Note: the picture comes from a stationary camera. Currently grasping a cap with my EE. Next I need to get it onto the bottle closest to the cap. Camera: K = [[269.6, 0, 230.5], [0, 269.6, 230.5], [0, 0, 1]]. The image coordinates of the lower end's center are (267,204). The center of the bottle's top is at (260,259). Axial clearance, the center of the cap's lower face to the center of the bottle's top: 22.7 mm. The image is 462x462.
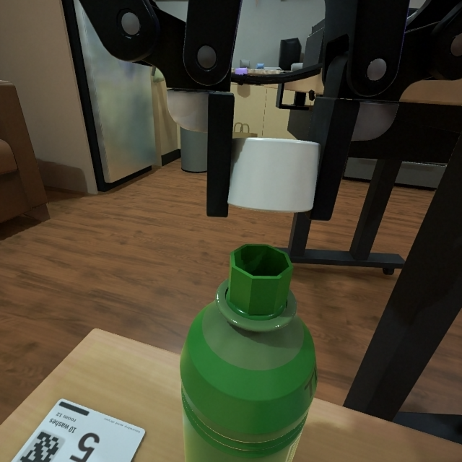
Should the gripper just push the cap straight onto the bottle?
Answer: Not yet. Tilt the cap's back end 13° closer to the camera, pivoting on its lower end. Then slide it straight on.
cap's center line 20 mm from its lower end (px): (273,143)
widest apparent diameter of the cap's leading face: 88 px
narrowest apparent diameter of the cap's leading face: 14 px
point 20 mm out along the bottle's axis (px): (266,212)
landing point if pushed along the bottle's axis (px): (260,259)
